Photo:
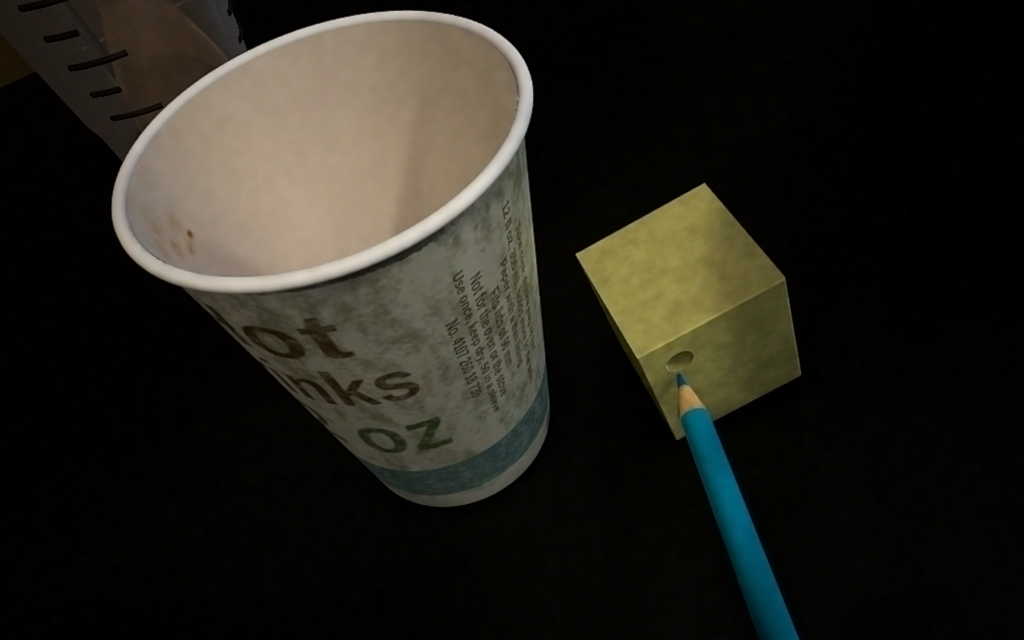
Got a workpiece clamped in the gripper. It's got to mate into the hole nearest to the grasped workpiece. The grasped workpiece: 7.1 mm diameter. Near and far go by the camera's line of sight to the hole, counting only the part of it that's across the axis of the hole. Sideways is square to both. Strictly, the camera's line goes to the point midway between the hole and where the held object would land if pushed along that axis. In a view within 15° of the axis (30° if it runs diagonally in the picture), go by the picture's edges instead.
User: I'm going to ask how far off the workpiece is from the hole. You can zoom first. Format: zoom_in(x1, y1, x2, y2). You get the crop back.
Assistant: zoom_in(630, 310, 790, 470)
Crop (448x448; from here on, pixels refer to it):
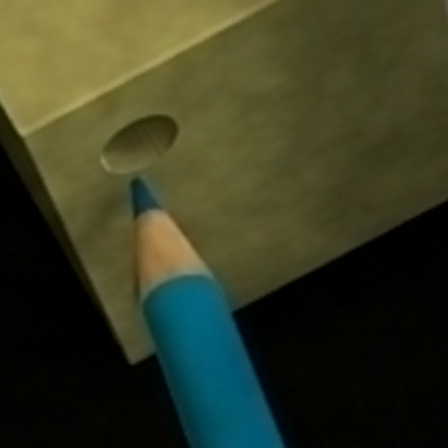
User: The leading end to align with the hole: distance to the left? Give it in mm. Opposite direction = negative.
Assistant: -2.0
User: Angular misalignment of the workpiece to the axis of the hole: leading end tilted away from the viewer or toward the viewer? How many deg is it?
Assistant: 8.9° away
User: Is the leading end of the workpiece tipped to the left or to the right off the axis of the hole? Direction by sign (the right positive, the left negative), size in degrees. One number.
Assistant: +8.7
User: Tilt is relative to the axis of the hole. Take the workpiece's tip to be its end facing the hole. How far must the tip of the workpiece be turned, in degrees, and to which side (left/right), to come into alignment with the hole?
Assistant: 8.7 degrees, left
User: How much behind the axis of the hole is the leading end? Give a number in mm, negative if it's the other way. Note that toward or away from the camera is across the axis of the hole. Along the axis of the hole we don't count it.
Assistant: +3.6
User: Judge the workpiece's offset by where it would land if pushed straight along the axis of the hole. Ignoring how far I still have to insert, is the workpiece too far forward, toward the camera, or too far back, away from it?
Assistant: It's too far back.
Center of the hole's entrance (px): [139, 144]
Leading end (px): [135, 179]
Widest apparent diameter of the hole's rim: 85 px
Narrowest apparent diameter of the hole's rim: 45 px
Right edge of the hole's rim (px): [176, 122]
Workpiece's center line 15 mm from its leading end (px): [183, 304]
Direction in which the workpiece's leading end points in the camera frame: [-0.11, -0.67, 0.73]
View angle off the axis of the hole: 57.6°
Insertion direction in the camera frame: [-0.32, -0.68, 0.66]
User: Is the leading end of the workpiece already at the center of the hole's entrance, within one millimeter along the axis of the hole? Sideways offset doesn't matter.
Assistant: Yes
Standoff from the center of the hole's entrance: 0.7 mm
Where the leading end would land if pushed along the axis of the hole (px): [132, 173]
